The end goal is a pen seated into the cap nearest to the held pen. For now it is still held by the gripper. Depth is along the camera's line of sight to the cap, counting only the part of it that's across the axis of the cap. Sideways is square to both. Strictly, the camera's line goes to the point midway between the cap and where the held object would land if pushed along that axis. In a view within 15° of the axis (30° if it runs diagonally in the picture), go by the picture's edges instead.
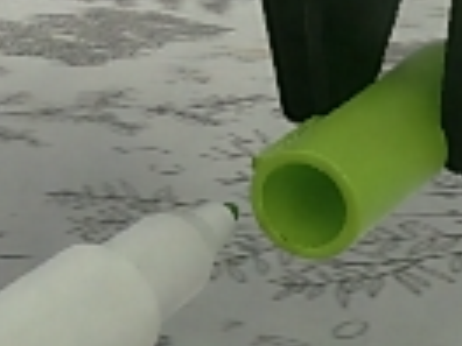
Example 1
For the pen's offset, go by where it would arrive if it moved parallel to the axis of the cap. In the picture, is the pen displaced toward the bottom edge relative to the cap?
No

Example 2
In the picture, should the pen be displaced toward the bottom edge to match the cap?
Yes
